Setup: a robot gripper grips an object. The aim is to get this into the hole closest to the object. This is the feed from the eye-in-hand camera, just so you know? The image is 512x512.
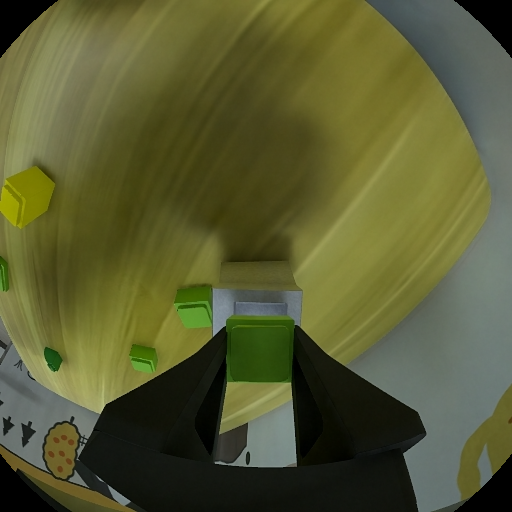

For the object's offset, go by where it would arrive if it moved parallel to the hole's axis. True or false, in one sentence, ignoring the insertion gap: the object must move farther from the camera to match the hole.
False, it must not move farther from the camera.
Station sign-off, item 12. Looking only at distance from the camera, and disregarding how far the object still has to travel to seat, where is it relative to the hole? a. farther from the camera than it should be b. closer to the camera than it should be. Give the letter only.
a
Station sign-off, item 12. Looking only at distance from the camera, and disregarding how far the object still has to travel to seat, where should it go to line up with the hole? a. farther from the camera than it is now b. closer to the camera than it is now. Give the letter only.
b
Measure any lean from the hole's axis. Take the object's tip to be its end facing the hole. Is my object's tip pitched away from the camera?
Yes.
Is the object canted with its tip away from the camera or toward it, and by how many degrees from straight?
Tip away from the camera, 10°
